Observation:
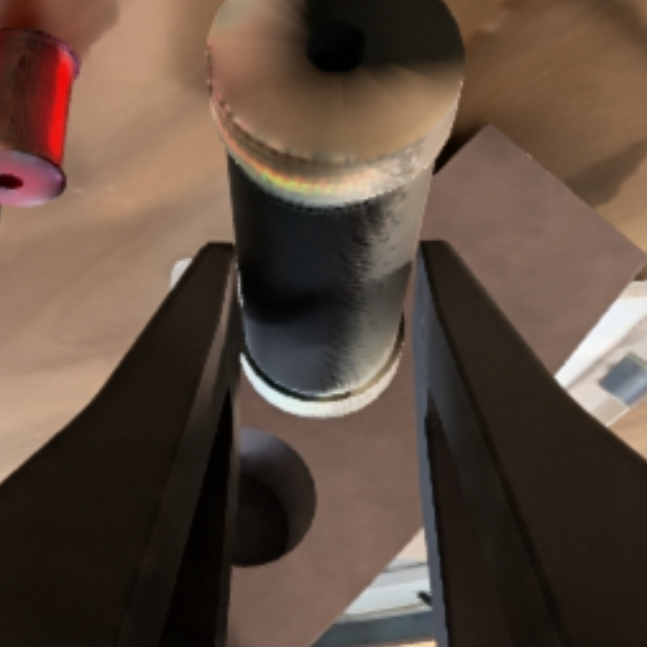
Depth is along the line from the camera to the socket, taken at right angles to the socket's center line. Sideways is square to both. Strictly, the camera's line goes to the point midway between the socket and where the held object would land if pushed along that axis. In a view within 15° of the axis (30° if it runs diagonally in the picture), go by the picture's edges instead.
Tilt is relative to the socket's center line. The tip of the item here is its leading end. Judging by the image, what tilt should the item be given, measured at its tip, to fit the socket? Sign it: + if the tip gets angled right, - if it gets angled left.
-9°
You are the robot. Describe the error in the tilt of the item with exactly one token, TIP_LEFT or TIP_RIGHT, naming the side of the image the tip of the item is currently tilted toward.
TIP_RIGHT
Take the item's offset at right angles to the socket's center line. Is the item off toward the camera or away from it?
away
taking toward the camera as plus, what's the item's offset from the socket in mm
-15.0 mm
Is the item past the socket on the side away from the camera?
Yes
